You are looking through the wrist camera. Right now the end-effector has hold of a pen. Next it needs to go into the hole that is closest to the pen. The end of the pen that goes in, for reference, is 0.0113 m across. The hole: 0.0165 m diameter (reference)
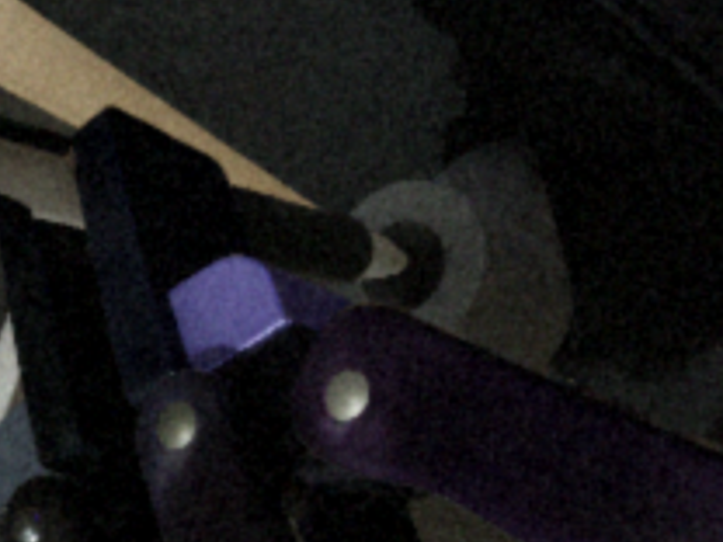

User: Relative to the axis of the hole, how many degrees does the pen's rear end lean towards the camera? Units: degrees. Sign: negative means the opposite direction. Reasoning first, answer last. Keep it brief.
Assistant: If it were straight, the pen would be seen about 33° from end-on
It's seen about 30° from end-on
Its rear end leans 33 - 30 = 3° towards the camera, so its leading end points away from the camera
Answer: 3
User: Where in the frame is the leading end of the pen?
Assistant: [397, 262]
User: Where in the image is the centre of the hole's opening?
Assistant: [402, 266]
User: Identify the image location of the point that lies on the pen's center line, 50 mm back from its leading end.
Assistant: [220, 221]
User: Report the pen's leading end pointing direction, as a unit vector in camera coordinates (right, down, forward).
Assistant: [0.54, 0.29, 0.79]
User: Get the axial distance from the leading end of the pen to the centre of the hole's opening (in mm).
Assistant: 2.3 mm
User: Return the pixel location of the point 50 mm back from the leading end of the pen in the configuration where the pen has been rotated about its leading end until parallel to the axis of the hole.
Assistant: [218, 179]
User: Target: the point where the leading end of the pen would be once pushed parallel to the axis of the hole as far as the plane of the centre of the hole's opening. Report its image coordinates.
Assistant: [404, 265]
